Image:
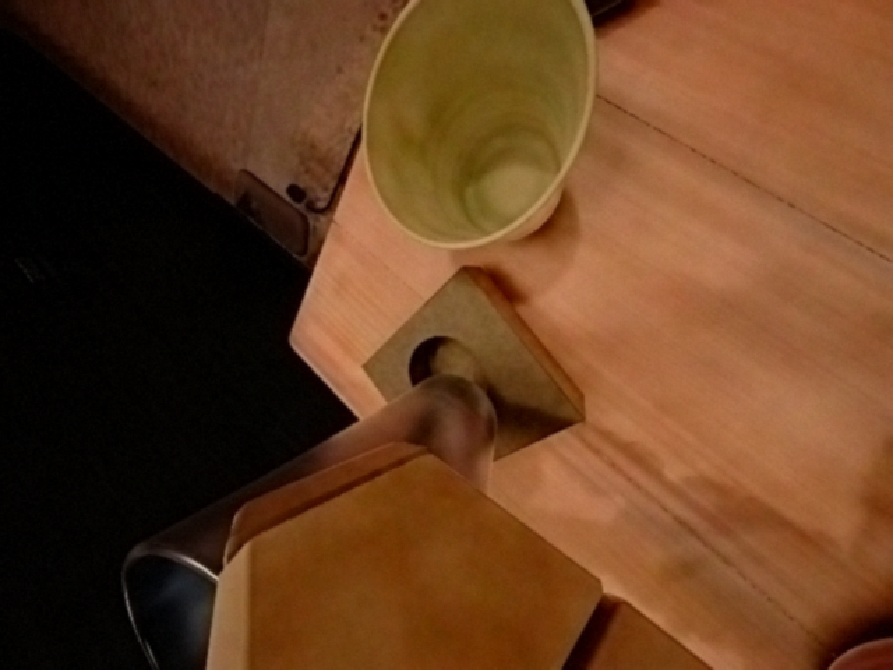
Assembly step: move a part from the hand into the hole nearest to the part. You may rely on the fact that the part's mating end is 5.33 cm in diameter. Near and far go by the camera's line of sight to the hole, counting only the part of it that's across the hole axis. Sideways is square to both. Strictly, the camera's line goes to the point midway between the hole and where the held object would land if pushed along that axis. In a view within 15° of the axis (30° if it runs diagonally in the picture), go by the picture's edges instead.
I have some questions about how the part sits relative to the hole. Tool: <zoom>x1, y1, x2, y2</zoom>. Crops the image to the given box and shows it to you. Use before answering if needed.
<zoom>360, 280, 570, 490</zoom>
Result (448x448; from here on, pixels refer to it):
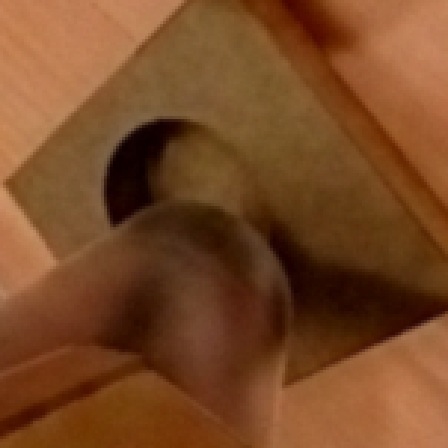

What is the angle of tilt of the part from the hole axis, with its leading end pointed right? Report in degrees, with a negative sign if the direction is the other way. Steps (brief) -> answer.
Leading end at (198,286)
20 mm back along its center line: (168,332)
If it were straight, that would be at (162,330)
The difference has a component of 6.0 px right
At about 4.66 px/mm, that's 6.0 / 4.66 = 1.3 mm
Its rear end leans asin(1.3 / 20) = 4° that way, so its leading end points left
=> -4
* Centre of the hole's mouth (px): (181,209)
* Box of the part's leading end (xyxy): [115, 198, 291, 369]
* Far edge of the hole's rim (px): (132,262)
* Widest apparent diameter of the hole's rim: 187 px
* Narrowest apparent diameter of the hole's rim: 153 px
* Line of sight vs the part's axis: 36°
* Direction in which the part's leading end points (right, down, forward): [0.35, -0.23, 0.91]
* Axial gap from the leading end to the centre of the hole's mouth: 27.1 mm
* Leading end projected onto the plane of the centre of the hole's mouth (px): (235,241)
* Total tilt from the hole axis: 5°
